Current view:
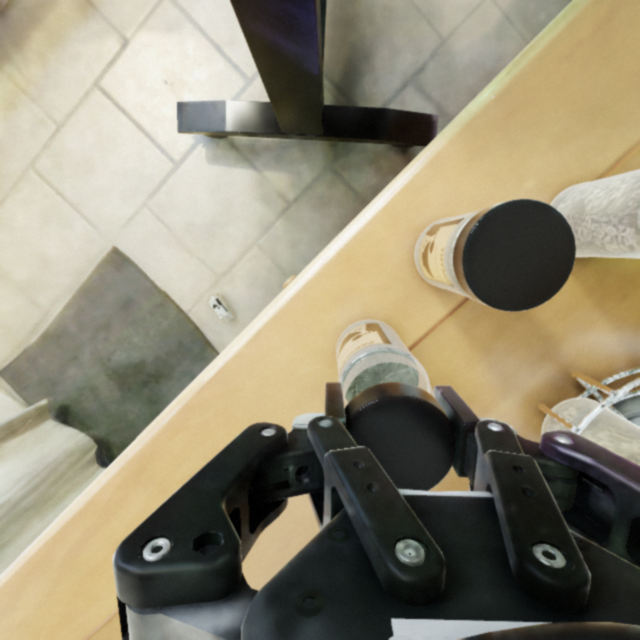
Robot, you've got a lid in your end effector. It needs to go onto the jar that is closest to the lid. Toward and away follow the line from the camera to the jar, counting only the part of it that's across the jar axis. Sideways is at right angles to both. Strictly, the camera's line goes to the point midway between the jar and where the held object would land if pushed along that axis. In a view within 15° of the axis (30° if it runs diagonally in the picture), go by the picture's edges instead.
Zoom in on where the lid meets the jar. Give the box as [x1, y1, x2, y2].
[280, 310, 490, 520]
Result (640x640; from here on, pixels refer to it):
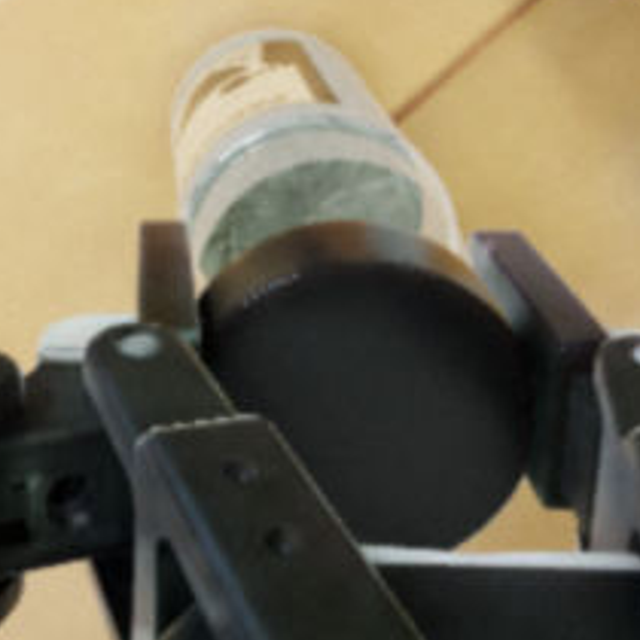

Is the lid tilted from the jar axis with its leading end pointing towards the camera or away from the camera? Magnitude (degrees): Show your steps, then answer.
If it were straight, the lid would be seen about 29° from end-on
It's seen about 33° from end-on
Its rear end leans 33 - 29 = 4° away from the camera, so its leading end points towards the camera
Answer: Towards, 4 degrees

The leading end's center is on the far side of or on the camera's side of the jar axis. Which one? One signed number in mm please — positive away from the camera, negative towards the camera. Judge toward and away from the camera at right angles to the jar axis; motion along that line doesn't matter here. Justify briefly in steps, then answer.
Leading end at [342, 372], jar at [318, 253]
Gap along the axis ≈ 26.3 mm
Pushed straight on, it lands at [314, 289]
Its miss has a component of 32.7 px away from the camera
Scale that way ≈ 6.01 px/mm
Offset = 32.7 / 6.01 = 5.4 mm
Answer: +5.4

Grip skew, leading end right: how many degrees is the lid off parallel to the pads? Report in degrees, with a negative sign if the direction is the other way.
+1

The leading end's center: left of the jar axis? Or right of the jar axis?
Left
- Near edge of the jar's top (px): [273, 126]
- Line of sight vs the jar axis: 24 degrees
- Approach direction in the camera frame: [0.02, -0.19, 0.98]
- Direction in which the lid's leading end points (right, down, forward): [0.03, -0.26, 0.97]
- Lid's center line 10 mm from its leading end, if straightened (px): [355, 411]
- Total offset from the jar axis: 6.0 mm
